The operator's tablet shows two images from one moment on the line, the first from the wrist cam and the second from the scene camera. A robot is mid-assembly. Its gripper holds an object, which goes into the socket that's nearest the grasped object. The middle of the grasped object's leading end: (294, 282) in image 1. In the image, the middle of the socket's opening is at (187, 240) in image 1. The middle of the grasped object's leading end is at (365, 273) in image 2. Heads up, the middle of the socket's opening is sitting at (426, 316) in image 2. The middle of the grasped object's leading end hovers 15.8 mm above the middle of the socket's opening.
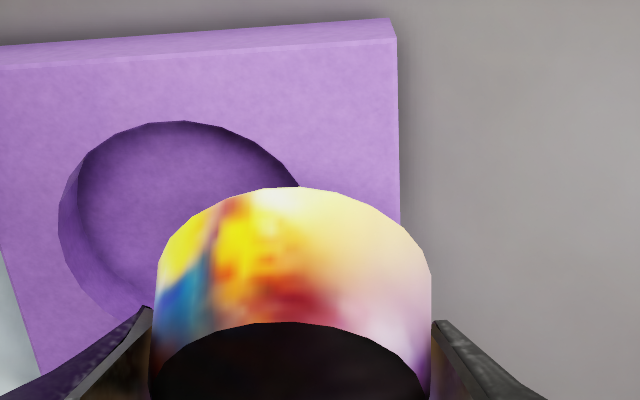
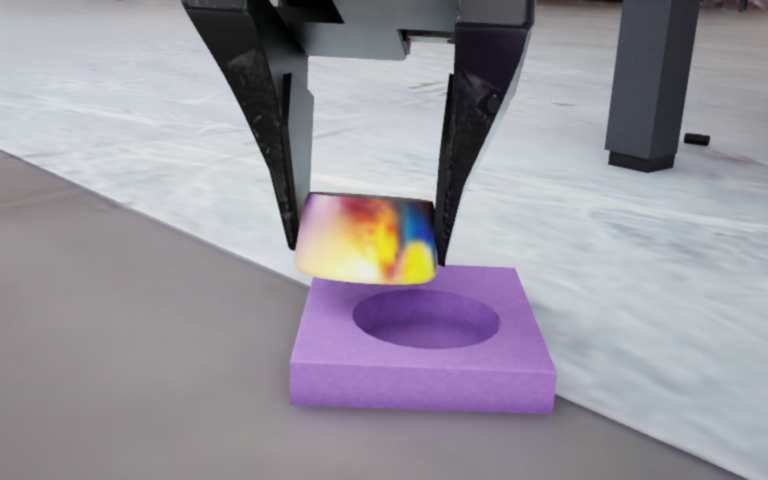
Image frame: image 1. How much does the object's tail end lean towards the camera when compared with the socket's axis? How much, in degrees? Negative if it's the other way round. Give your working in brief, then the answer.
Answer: Leading end at (294, 282)
20 mm back along its center line: (290, 362)
If it were straight, that would be at (291, 344)
The difference has a component of 19.4 px farther from the camera
At about 4.28 px/mm, that's 19.4 / 4.28 = 4.5 mm
Its tail end leans asin(4.5 / 20) = 13° that way, so its leading end points closer to the camera
Final answer: -13
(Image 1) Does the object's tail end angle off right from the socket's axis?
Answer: Yes
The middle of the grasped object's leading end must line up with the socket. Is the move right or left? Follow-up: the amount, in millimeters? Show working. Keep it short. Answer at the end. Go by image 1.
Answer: Leading end at (294, 282), socket at (187, 240)
Gap along the axis ≈ 15.8 mm
Pushed straight in, it lands at (296, 243)
Its miss has a component of 107.5 px right
Scale that way ≈ 4.43 px/mm
Offset = 107.5 / 4.43 = 24.3 mm
Final answer: Left, 24.3 mm
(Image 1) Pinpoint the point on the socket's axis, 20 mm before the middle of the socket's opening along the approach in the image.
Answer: (172, 291)
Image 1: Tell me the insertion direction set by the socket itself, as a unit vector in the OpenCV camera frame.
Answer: [-0.01, -0.47, 0.88]
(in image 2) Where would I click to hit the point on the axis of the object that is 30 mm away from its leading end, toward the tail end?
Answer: (370, 196)
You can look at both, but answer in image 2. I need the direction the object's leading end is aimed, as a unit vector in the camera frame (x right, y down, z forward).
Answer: [-0.07, 0.99, 0.09]
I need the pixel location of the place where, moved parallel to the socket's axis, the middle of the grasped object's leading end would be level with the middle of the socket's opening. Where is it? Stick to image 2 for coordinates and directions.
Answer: (363, 311)
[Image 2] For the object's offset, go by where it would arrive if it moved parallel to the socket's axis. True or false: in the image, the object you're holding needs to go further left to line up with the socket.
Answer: False
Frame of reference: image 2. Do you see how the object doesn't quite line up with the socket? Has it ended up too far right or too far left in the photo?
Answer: It's ended up too far left.
